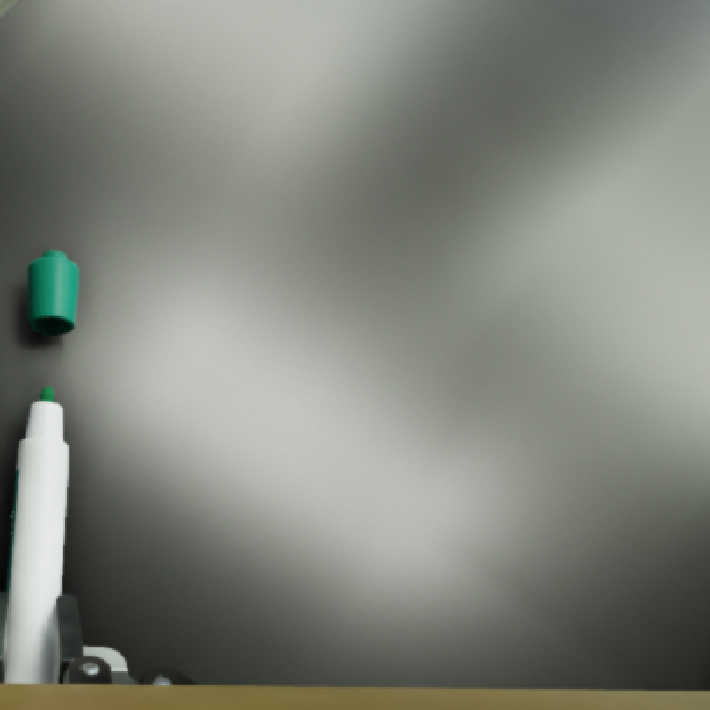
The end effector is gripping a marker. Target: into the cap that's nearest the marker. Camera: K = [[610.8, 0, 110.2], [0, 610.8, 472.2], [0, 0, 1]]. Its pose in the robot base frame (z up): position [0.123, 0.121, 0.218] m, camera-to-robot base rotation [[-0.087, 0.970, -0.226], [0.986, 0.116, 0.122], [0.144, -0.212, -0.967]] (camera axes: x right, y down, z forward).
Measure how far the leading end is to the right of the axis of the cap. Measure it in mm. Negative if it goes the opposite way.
0
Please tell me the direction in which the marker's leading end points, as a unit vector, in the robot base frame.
[-1.00, -0.04, -0.01]
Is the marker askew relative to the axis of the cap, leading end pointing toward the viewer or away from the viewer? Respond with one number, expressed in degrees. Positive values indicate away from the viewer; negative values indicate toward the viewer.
1
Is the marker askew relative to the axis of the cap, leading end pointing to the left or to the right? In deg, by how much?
Right, 1 degree
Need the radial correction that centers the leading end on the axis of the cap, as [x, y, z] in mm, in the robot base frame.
[0.0, 0.2, -0.2]
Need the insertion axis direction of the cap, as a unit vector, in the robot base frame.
[-1.00, -0.06, 0.01]
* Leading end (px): (48, 387)
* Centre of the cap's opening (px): (52, 326)
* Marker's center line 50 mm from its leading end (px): (38, 526)
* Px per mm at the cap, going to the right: 2.8
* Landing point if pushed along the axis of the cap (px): (51, 325)
